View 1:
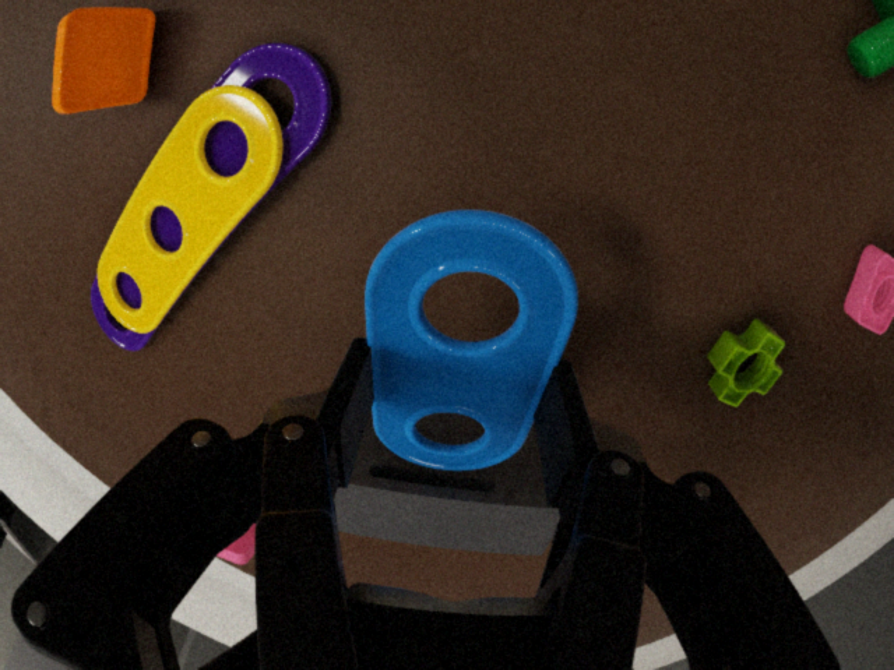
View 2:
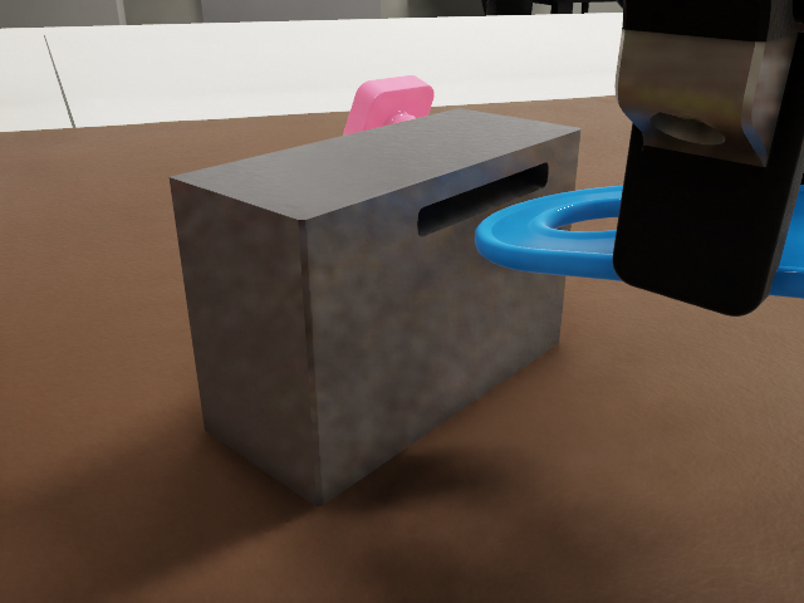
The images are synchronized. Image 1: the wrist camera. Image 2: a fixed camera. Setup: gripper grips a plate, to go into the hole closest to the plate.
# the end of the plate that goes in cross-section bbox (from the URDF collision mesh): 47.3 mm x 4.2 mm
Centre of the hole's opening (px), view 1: (432, 479)
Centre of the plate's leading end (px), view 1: (443, 466)
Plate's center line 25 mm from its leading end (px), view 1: (449, 431)
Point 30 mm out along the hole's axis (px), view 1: (441, 426)
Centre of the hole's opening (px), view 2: (489, 196)
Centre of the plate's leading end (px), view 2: (497, 219)
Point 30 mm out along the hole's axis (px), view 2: (612, 226)
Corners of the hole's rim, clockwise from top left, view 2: (417, 209), (549, 161), (547, 186), (417, 239)
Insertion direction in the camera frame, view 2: [-0.75, -0.29, 0.60]
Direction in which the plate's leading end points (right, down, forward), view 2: [-0.74, -0.11, 0.66]
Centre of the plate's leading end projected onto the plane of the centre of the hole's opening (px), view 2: (479, 214)
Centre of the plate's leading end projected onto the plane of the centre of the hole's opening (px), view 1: (442, 473)
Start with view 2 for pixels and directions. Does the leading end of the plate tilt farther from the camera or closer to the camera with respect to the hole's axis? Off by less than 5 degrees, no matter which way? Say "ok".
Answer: ok
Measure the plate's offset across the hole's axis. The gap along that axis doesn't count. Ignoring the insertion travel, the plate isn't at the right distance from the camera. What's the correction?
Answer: Move it farther from the camera.
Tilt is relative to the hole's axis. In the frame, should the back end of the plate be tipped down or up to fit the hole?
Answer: down
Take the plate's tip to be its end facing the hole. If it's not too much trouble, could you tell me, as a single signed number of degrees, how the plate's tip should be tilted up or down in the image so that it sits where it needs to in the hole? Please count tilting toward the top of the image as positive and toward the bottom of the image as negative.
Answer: +10°
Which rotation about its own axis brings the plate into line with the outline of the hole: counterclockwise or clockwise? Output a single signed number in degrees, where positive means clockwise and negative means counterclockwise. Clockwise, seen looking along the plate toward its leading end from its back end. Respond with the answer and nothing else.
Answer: +1
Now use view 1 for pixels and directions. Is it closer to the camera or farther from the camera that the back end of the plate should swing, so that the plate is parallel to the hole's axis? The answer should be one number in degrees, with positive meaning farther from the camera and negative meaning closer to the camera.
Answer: +11
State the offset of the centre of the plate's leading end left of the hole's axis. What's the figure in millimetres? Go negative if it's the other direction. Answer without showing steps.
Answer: -3
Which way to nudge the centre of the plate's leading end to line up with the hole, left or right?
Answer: Left
